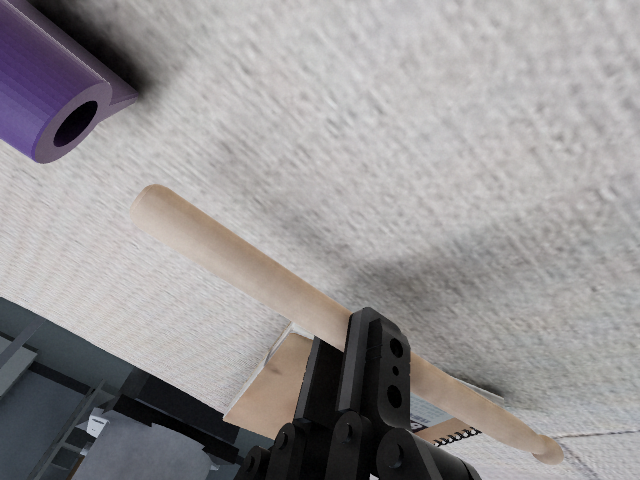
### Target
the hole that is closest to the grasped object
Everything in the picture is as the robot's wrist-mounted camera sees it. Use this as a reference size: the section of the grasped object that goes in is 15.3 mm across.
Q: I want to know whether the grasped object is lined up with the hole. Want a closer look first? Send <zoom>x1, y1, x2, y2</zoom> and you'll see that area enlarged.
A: <zoom>0, 10, 390, 400</zoom>
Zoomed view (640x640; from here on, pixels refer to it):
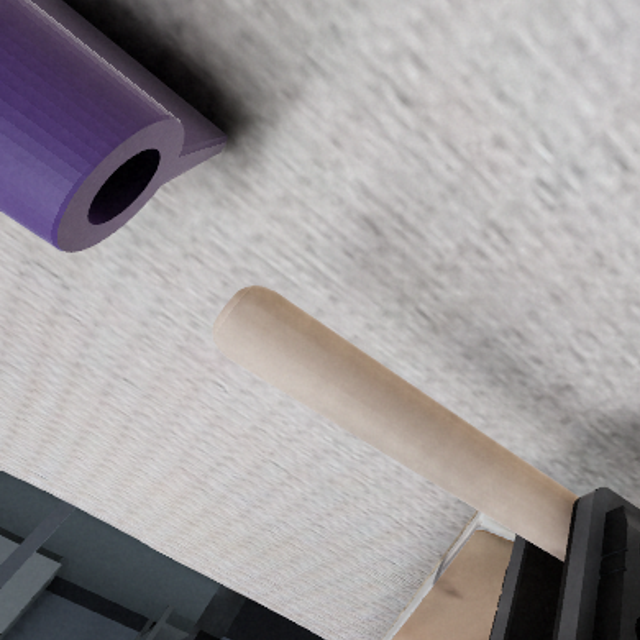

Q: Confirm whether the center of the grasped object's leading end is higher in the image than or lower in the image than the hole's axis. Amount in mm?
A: 6.8 mm lower

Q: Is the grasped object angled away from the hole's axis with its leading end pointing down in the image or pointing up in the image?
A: down
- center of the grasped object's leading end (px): (226, 307)
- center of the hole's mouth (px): (125, 187)
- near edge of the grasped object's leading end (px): (222, 306)
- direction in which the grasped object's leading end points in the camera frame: [-0.76, -0.55, -0.35]
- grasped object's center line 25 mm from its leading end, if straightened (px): (341, 388)
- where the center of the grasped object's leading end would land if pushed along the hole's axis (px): (98, 217)
